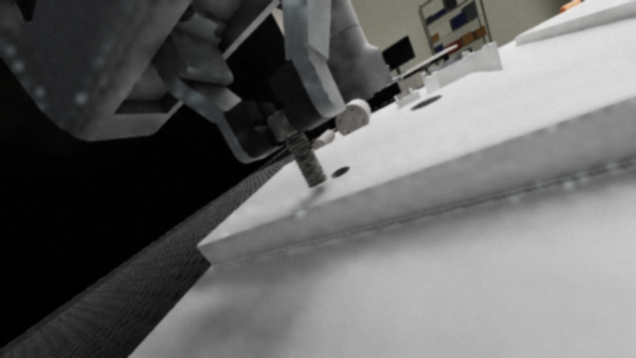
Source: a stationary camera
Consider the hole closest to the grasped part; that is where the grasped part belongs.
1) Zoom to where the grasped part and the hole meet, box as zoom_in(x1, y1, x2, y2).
zoom_in(260, 110, 390, 240)
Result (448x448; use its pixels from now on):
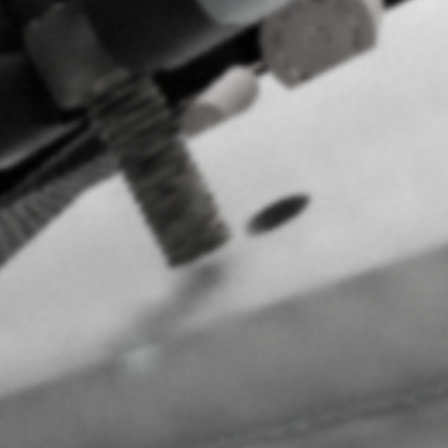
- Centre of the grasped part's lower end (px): (201, 251)
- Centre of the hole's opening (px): (274, 214)
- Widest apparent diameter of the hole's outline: 76 px
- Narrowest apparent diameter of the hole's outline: 22 px
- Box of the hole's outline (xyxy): [240, 194, 308, 235]
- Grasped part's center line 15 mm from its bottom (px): (137, 127)
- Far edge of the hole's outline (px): (267, 206)
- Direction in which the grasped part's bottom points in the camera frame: [0.46, 0.88, 0.12]
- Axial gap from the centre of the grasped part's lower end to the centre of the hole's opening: 2 mm
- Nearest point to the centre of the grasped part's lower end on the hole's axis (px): (264, 197)
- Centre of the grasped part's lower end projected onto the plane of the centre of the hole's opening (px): (211, 269)
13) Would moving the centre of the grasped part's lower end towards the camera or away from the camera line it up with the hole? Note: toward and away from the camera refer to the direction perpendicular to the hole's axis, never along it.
Away
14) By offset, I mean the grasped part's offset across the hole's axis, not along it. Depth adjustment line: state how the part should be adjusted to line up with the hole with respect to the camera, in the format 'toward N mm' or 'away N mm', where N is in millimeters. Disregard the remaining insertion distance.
away 7 mm
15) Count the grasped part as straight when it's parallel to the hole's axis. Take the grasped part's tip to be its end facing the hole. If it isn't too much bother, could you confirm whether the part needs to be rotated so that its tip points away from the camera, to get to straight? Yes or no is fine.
Yes
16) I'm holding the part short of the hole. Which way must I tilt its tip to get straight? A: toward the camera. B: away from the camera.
B
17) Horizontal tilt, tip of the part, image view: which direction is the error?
Left
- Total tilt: 9.0 degrees
